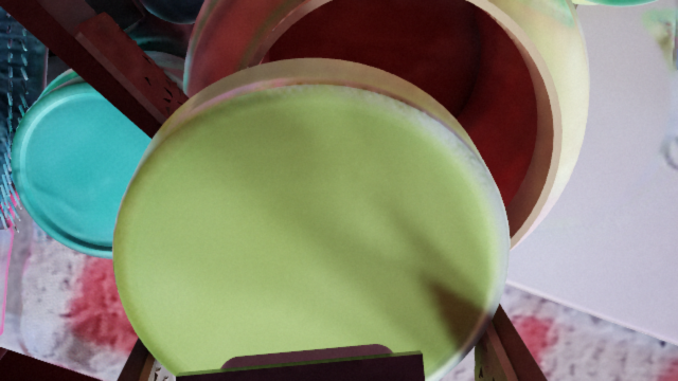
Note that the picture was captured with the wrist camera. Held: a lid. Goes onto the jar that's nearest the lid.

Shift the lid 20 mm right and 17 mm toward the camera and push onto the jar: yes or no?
No. Swing the lid's rear end 3° left and 6° toward the camera, pivoting on its leading end. Then make that move, and slide it straight on.
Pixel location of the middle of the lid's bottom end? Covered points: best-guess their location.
[313, 236]
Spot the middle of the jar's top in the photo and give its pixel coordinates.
[394, 149]
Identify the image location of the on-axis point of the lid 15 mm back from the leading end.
[314, 271]
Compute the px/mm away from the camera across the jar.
4.1
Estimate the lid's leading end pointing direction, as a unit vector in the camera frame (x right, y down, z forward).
[-0.05, -0.44, 0.90]
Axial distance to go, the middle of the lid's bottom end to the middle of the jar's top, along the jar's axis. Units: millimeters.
10 mm
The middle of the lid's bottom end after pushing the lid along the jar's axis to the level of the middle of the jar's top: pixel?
[314, 219]
